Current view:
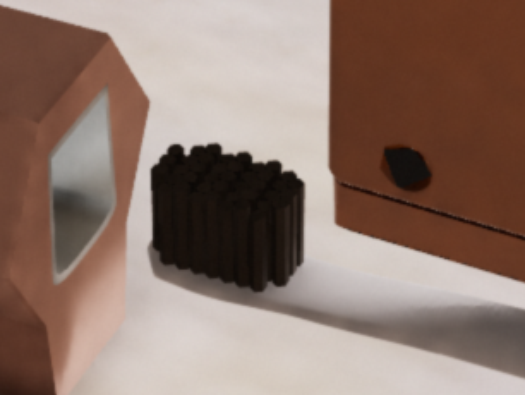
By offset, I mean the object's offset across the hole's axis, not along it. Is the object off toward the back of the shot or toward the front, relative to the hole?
Toward the front

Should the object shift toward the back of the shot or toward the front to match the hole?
Toward the back

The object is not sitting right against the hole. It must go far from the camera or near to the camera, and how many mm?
Far from the camera, by 3.8 mm.
